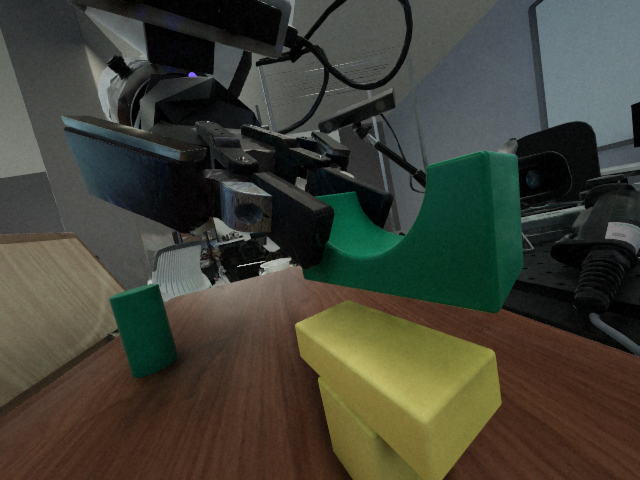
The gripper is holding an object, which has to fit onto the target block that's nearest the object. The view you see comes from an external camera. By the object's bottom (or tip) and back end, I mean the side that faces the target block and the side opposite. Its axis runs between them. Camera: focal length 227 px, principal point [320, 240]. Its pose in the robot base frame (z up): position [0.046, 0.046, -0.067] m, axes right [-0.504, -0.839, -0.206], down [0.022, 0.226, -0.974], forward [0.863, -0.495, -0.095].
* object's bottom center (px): [393, 275]
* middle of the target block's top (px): [368, 333]
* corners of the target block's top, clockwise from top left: [292, 324], [347, 298], [496, 347], [423, 422]
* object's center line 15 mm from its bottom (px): [387, 229]
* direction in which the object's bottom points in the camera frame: [0.18, 0.97, 0.13]
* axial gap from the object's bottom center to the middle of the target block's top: 17.2 mm
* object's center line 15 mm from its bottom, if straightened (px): [385, 229]
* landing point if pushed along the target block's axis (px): [402, 325]
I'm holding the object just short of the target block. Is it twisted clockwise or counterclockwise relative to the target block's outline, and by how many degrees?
Counterclockwise, 10 degrees.
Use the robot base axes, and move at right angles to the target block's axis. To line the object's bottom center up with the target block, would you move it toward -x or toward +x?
+x
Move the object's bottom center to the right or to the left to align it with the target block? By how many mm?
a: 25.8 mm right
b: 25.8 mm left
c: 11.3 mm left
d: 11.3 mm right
c
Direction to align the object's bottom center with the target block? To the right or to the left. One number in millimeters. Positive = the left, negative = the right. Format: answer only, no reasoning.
11.3
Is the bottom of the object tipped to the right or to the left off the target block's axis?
left
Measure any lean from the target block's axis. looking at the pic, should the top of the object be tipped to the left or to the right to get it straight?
left
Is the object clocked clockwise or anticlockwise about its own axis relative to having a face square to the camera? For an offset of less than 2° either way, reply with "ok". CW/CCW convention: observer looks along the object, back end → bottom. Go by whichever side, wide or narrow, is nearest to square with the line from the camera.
clockwise
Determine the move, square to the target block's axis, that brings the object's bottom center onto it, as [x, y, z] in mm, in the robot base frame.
[5.6, 10.1, 0.0]
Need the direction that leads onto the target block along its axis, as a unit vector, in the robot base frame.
[0.00, 0.00, -1.00]
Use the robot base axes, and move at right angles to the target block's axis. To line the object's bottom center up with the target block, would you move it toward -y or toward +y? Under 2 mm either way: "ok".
+y
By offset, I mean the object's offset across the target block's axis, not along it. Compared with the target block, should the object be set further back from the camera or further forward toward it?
Further forward
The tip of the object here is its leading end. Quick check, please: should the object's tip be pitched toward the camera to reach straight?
Yes
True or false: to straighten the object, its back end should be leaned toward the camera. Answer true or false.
false
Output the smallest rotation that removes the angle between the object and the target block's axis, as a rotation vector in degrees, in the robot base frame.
[0, 2, 0]
